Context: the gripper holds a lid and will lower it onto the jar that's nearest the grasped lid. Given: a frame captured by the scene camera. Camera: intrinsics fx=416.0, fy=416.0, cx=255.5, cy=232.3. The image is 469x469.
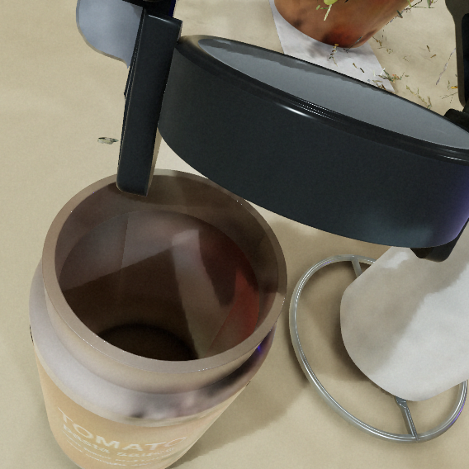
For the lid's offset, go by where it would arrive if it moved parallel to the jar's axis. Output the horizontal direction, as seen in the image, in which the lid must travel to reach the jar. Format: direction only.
left
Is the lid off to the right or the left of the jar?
It's off to the right.
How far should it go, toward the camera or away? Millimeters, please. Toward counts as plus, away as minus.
+16 mm
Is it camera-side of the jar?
No.
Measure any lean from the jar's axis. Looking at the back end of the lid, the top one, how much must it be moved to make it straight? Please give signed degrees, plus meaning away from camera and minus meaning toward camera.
-20°
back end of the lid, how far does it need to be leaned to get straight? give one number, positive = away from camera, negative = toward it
-20°
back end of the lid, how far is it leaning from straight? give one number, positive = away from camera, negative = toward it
+20°
